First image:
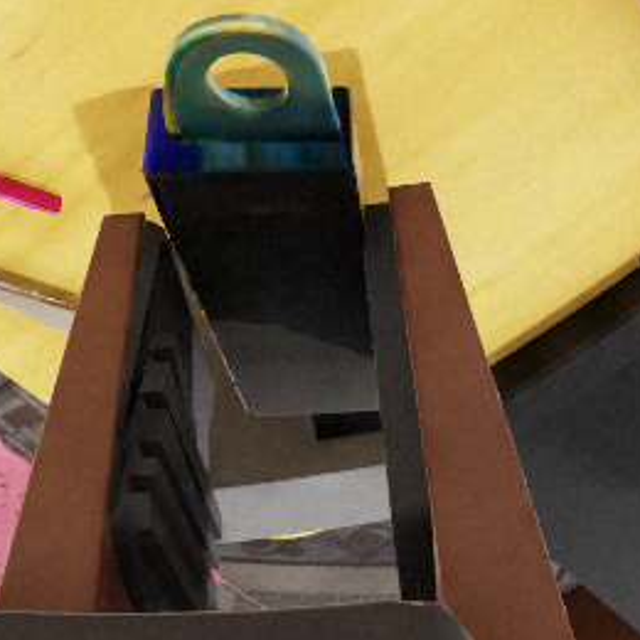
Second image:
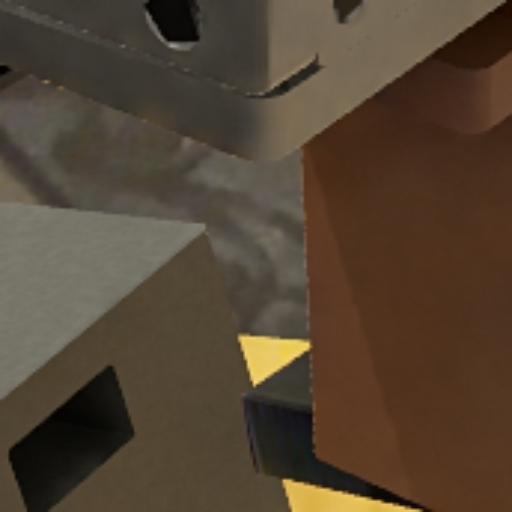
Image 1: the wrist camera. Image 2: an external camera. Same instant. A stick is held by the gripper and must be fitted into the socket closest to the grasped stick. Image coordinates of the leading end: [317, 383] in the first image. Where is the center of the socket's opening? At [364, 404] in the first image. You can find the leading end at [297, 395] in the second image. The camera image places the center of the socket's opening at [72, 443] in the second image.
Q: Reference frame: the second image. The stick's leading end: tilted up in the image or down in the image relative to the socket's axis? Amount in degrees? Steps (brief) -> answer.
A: Leading end at [297, 395]
10 mm back along its center line: [374, 412]
If it were straight, that would be at [373, 407]
The difference has a component of 5.0 px down in the image
At about 9.68 px/mm, that's 5.0 / 9.68 = 0.5 mm
Its back end leans asin(0.5 / 10) = 3° that way, so its leading end points up in the image
Answer: 3 degrees up
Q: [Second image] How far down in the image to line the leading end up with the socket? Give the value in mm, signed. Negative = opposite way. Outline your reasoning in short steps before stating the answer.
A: Leading end at [297, 395], socket at [72, 443]
Gap along the axis ≈ 30.1 mm
Pushed straight in, it lands at [84, 363]
Its miss has a component of 81.0 px up in the image
Scale that way ≈ 8.97 px/mm
Offset = 81.0 / 8.97 = 9.0 mm
Answer: +9.0
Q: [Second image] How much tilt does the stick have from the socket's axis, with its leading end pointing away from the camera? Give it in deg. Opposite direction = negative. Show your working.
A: If it were straight, the stick would be seen about 52° from end-on
It's seen about 54° from end-on
Its back end leans 54 - 52 = 2° farther from the camera, so its leading end points closer to the camera
Answer: -2
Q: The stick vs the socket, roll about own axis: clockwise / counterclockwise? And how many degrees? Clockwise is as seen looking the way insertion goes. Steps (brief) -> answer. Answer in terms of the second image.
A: Across its leading end, its midline runs from [291, 356] to [303, 434]
Matched to the socket, that would run from [288, 359] to [306, 432]
So it's rolled about 7° clockwise
Answer: 7 degrees clockwise
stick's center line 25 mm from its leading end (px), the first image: [294, 290]
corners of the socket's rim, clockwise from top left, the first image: [301, 386], [418, 366], [429, 421], [309, 442]
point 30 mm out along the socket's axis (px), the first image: [351, 328]
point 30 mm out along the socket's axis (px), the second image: [283, 480]
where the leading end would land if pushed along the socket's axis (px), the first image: [337, 451]
